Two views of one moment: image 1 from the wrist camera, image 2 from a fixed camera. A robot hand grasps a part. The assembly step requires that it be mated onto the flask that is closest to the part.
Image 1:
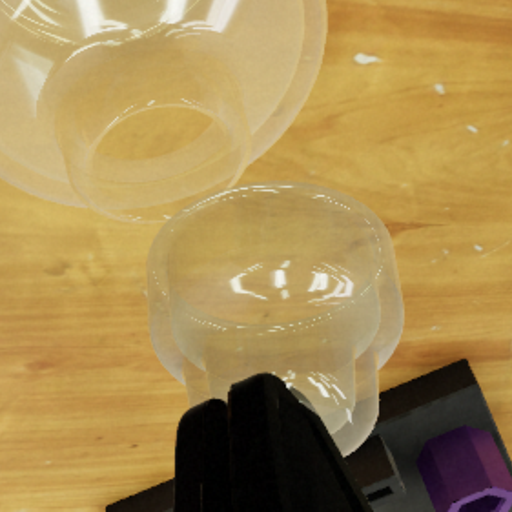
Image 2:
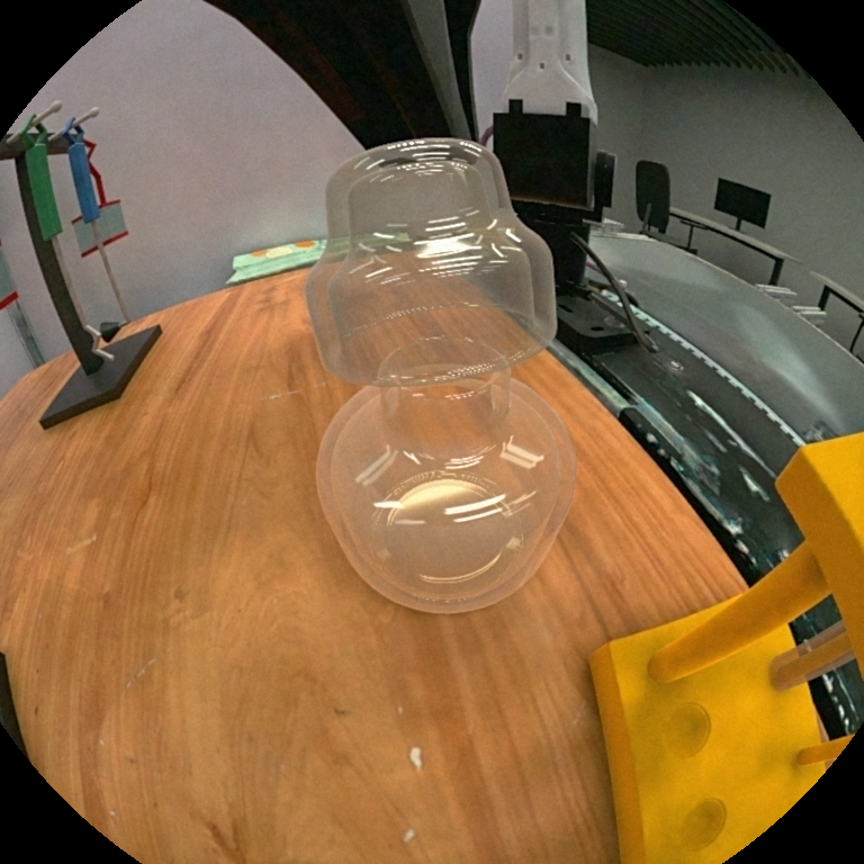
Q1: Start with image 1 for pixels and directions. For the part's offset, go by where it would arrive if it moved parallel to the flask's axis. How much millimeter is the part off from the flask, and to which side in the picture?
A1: 11.9 mm to the right
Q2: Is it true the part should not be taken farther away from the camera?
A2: Yes
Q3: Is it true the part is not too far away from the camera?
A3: No
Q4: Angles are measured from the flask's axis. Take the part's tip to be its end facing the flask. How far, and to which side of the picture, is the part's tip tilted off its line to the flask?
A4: 11° to the right
